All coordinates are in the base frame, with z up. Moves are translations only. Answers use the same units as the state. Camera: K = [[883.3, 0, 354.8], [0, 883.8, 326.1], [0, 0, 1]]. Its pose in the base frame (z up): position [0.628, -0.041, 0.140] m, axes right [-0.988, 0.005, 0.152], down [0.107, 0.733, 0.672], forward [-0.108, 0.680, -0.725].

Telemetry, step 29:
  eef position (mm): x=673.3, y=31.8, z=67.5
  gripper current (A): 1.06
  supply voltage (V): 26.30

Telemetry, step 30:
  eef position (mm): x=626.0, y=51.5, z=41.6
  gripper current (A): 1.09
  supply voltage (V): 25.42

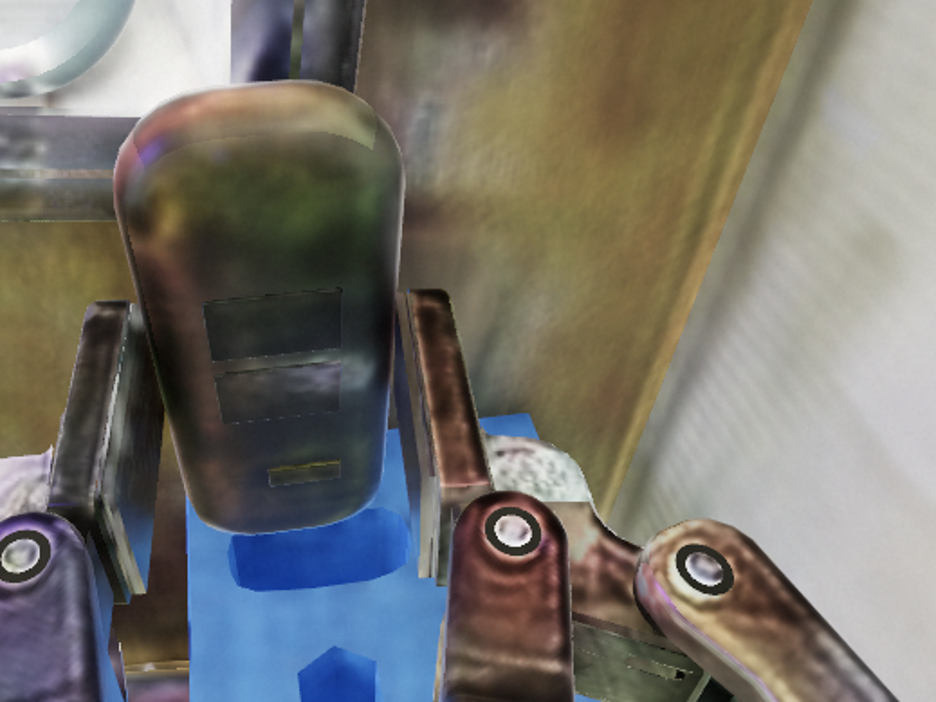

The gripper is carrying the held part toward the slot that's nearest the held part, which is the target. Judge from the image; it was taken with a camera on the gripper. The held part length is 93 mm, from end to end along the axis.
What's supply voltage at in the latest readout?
25.42 V
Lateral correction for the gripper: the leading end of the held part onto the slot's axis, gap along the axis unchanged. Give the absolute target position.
x=619.8, y=51.5, z=34.5
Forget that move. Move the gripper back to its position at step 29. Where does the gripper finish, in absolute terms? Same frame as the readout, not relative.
x=673.3, y=31.8, z=67.5
